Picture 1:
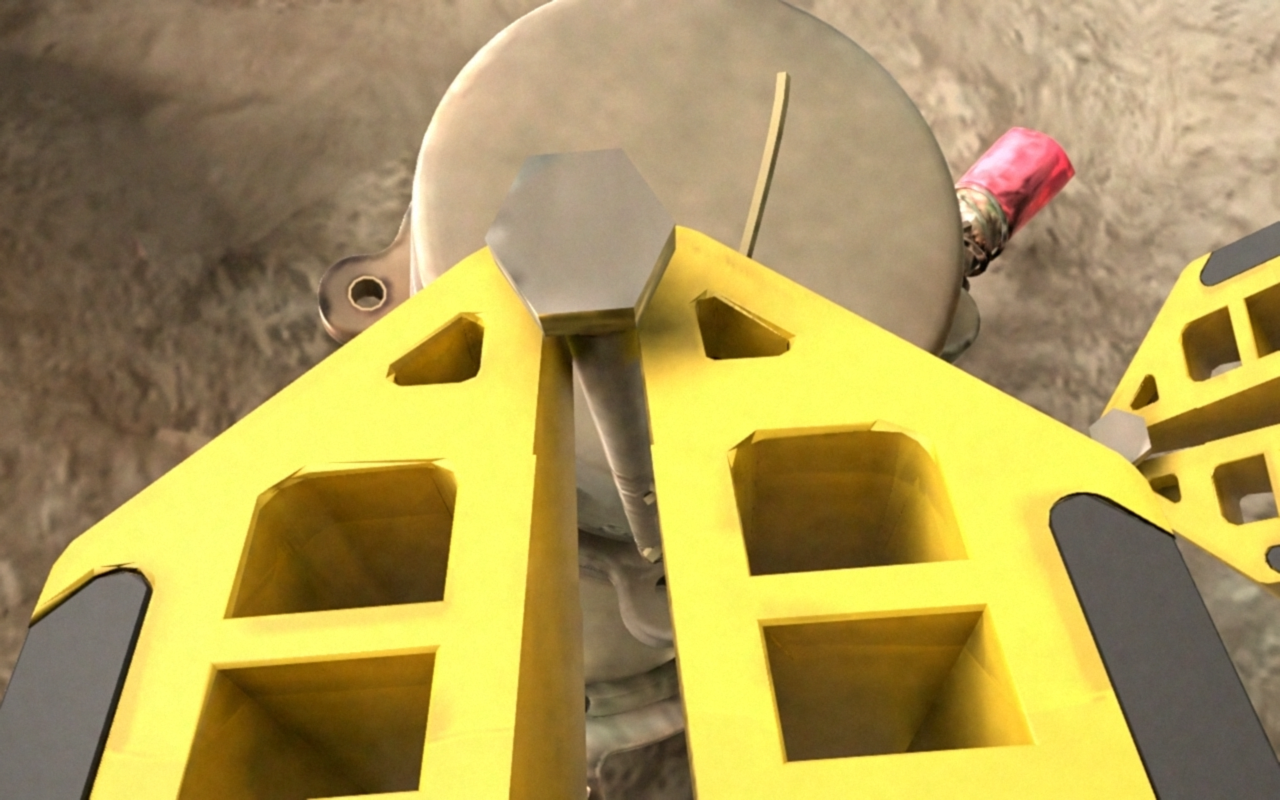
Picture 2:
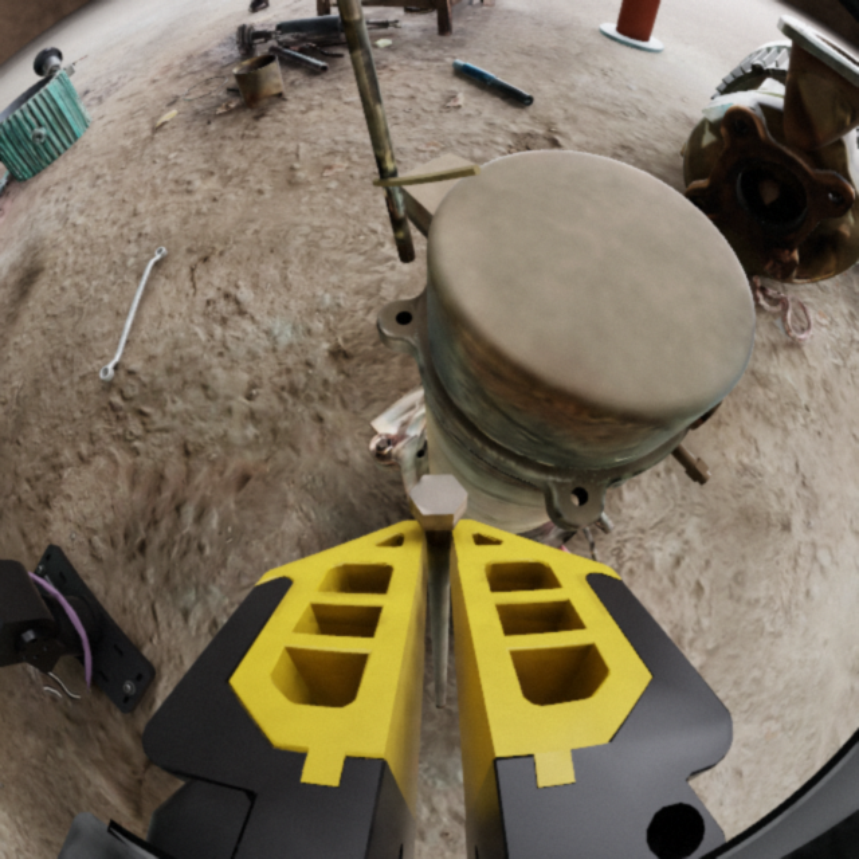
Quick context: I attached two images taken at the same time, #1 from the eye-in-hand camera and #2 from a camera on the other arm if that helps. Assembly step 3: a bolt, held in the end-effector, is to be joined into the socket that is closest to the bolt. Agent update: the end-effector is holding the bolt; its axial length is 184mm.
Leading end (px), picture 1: (654, 549)
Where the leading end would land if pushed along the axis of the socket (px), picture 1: (635, 577)
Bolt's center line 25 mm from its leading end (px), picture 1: (650, 534)
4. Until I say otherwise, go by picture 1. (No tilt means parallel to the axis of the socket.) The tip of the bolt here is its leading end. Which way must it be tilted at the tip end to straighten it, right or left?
left
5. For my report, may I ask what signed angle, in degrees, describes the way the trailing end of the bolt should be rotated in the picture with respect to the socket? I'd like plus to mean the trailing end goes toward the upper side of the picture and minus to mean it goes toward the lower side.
+7°
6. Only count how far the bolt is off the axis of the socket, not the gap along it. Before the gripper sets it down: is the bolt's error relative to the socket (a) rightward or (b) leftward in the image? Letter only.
b
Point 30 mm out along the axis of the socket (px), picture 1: (696, 555)
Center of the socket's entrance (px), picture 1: (670, 589)
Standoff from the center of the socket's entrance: 24.2 mm
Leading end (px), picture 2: (407, 259)
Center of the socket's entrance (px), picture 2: (403, 318)
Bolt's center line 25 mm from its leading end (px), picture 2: (392, 191)
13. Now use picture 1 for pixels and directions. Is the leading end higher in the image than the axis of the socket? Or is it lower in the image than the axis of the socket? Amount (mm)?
2.1 mm higher
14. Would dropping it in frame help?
Yes
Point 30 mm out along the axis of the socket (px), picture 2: (396, 262)
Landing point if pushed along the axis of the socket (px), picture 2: (412, 303)
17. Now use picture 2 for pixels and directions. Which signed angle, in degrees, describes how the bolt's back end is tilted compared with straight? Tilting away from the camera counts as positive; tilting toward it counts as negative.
+11°
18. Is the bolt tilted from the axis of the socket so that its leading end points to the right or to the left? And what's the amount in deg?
5° right
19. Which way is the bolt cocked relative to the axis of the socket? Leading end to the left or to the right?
Right
